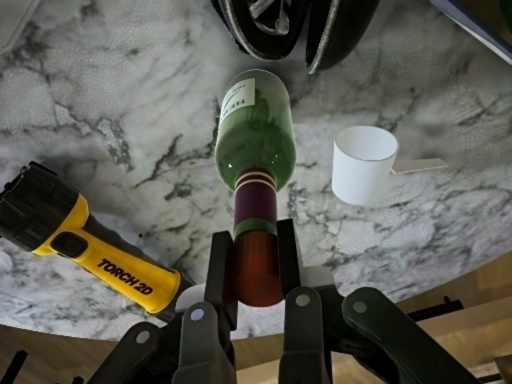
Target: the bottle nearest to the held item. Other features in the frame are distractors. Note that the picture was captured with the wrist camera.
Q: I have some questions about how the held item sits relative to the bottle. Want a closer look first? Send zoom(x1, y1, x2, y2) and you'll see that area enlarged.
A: zoom(210, 200, 320, 310)
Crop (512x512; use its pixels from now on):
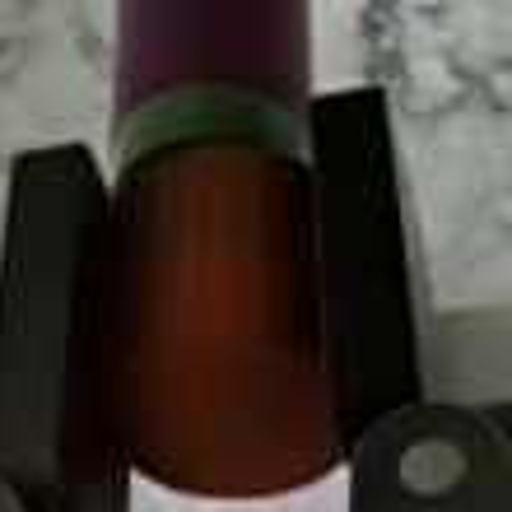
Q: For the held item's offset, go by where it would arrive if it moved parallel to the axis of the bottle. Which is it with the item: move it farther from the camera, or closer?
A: Move it farther from the camera, 2.9 mm.
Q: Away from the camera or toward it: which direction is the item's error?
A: Toward the camera.
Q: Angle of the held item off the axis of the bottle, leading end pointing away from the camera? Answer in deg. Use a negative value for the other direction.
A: -1
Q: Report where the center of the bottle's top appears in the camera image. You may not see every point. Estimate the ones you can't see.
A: (212, 213)
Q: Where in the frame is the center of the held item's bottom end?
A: (232, 236)
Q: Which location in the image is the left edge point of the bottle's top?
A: (106, 213)
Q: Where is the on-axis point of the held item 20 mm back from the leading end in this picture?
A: (234, 404)
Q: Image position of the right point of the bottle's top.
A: (317, 212)
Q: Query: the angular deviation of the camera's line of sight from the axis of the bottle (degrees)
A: 44 degrees
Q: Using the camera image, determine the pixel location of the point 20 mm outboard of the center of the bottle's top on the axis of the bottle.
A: (211, 370)
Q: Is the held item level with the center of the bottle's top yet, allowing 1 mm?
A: no
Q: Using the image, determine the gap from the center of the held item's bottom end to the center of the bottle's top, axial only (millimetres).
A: 6.0 mm
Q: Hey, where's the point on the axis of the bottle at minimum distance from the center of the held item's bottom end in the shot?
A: (211, 257)
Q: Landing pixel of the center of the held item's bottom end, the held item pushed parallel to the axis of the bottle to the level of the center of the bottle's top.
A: (231, 191)
